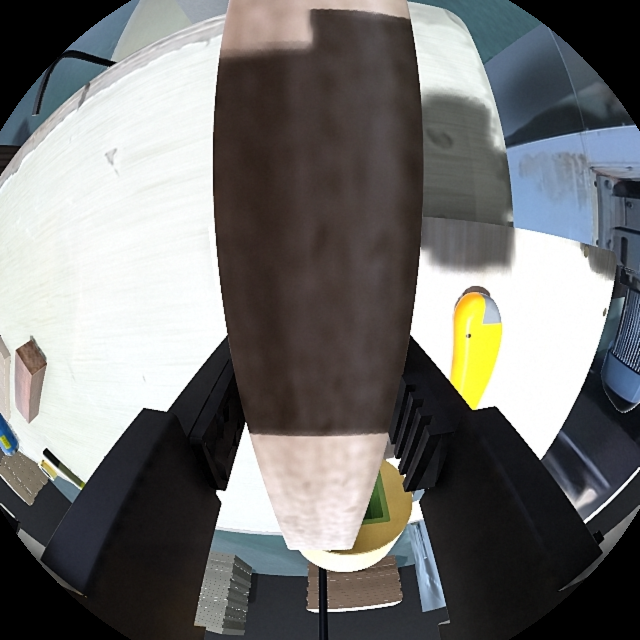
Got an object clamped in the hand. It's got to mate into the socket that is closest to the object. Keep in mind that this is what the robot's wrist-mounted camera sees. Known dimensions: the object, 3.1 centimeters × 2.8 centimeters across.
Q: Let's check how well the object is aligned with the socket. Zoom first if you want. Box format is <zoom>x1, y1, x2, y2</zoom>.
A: <zoom>180, 330, 470, 620</zoom>
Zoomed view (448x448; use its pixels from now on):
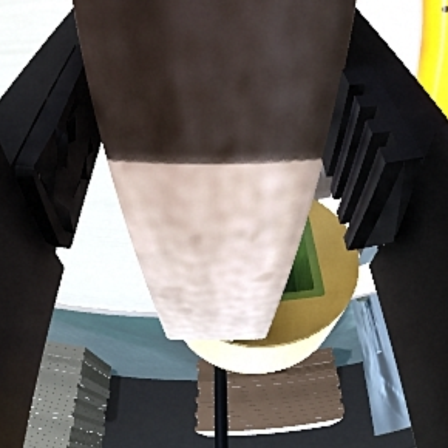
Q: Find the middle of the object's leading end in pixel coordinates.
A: [216, 304]
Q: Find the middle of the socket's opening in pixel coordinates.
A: [261, 258]
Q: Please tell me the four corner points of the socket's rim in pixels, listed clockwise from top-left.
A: [214, 226], [301, 221], [314, 289], [214, 296]
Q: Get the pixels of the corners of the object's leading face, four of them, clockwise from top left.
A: [171, 268], [260, 268], [266, 338], [166, 339]
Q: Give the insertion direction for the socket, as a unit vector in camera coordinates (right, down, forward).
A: [0.02, 0.93, 0.37]
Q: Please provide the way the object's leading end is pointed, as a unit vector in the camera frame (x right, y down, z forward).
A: [0.00, 0.92, 0.40]
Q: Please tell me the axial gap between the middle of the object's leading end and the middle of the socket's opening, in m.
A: 0.0095 m
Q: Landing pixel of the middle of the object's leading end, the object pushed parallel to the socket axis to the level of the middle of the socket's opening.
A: [216, 313]
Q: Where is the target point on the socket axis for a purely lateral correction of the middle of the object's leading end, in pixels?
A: [263, 246]
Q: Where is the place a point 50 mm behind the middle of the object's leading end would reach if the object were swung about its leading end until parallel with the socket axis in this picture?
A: [212, 229]
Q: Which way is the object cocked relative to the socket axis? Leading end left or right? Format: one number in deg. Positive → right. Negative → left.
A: -1
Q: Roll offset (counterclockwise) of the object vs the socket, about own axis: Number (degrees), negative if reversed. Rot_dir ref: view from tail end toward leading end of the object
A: 0
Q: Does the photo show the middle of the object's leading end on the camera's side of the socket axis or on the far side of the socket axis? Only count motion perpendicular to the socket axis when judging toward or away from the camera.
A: Camera's side
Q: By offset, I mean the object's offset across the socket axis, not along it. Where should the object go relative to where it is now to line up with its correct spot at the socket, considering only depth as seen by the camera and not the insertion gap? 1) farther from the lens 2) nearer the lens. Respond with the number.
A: 1
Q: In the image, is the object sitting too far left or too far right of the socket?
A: Left
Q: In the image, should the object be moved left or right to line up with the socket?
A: Right
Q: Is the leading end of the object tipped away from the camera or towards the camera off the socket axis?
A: Away
